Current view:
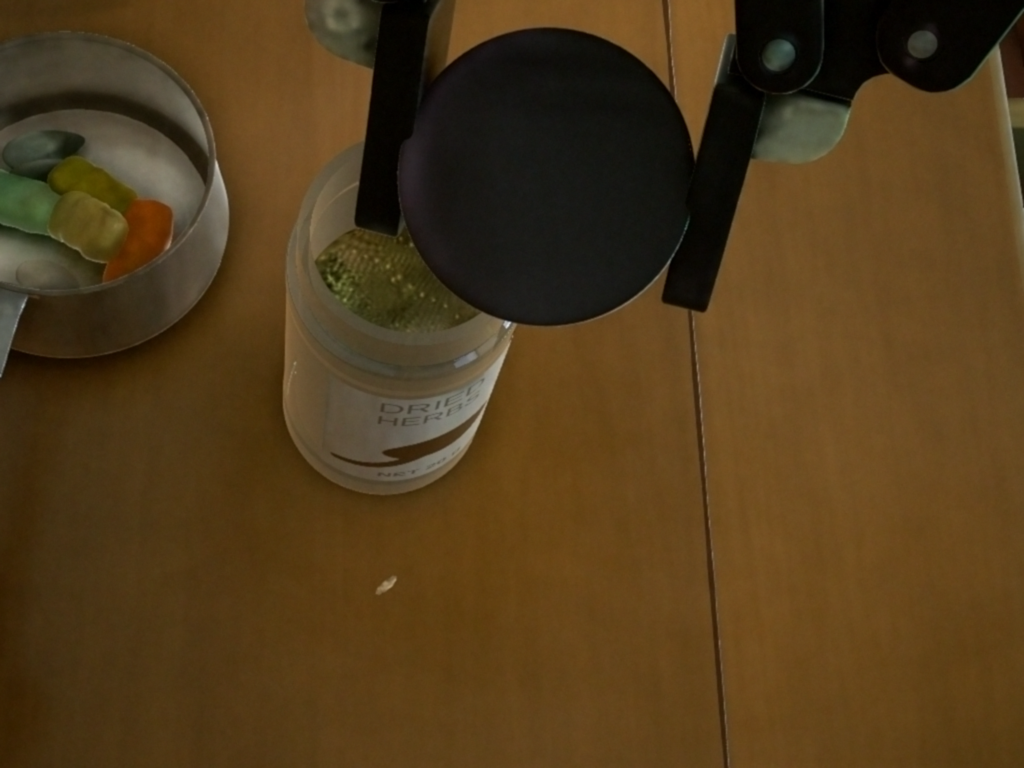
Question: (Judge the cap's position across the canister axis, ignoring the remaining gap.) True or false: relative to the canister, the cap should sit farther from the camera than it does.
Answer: False

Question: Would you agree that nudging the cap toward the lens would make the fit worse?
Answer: No

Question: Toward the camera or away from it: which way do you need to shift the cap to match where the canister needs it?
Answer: Toward

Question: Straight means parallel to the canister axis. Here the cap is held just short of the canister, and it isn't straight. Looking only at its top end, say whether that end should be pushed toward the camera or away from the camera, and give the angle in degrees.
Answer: Away from the camera, 24°

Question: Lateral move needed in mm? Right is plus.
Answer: -18.4 mm

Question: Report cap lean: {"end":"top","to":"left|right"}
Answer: {"end":"top","to":"left"}

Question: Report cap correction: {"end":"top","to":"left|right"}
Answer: {"end":"top","to":"right"}

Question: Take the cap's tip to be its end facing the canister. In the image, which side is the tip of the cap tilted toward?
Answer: Right
